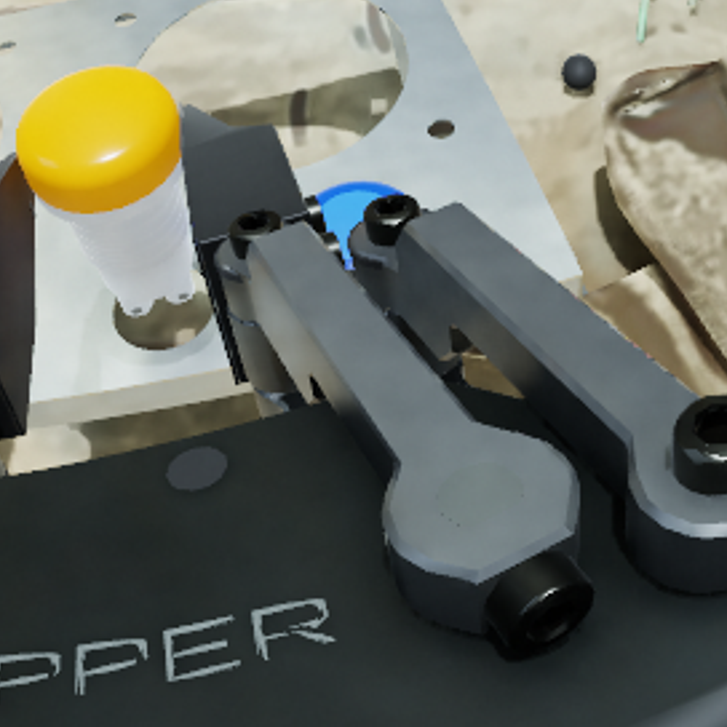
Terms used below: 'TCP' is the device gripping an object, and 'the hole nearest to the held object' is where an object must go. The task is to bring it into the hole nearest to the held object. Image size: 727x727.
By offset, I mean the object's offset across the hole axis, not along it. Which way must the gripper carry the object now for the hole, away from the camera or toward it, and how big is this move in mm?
Away from the camera, 1.6 mm.

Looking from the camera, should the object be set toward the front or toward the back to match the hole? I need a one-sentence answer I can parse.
It should be set toward the back.
